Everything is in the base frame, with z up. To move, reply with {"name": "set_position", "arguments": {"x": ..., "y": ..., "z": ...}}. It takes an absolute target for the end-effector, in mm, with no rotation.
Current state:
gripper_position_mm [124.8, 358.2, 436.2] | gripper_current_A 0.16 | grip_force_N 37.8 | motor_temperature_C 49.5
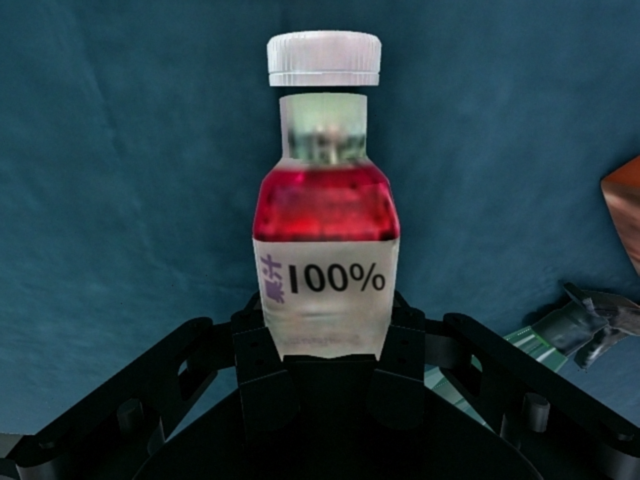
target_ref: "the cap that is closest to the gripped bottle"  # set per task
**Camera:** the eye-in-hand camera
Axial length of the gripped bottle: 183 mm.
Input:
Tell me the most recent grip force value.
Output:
37.8 N
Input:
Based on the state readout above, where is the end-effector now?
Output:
[124.8, 358.2, 436.2]
